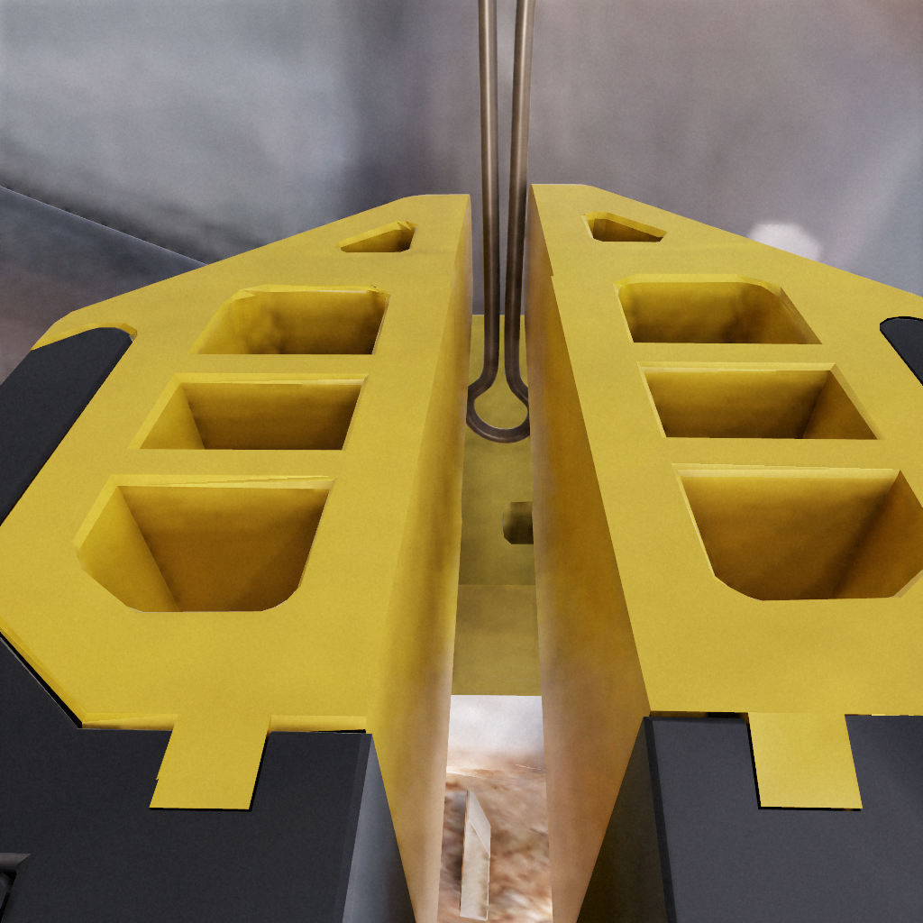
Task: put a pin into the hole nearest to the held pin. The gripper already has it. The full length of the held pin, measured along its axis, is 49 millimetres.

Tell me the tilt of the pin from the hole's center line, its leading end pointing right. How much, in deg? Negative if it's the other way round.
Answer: 1
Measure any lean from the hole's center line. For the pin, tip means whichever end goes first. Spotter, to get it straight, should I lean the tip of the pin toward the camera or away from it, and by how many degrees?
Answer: Away from the camera, 18°
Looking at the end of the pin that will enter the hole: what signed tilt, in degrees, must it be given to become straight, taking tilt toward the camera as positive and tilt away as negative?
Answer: -18°
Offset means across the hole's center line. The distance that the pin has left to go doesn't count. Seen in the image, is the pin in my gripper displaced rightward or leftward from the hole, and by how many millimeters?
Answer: Leftward, 6.5 mm
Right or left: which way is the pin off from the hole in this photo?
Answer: It's off to the left.
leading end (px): (500, 441)
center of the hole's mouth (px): (556, 521)
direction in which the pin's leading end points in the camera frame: [0.01, 0.76, 0.65]
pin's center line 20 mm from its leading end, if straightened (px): (501, 316)
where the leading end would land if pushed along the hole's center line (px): (499, 514)
